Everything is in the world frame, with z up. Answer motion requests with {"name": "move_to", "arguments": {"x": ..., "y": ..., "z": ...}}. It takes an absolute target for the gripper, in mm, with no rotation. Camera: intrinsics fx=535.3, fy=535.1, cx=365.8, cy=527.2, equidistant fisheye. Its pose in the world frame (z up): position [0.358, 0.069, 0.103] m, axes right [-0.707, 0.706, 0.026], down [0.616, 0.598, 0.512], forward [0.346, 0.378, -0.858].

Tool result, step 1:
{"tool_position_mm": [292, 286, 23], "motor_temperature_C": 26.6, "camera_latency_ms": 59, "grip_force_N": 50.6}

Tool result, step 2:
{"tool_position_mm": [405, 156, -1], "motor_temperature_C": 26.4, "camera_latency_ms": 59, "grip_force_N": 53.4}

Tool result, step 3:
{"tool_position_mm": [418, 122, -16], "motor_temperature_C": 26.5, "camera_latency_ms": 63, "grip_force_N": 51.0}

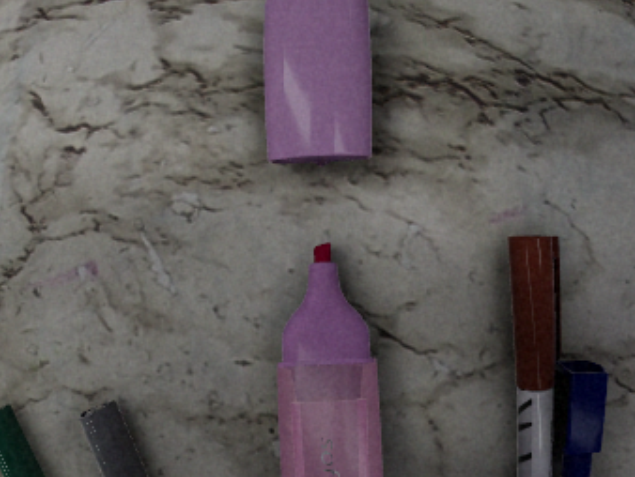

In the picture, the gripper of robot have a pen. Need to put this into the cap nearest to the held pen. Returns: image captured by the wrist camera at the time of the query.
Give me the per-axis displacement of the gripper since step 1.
[126, -164, -39]

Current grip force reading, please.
51.0 N

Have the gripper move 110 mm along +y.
{"name": "move_to", "arguments": {"x": 418, "y": 232, "z": -16}}
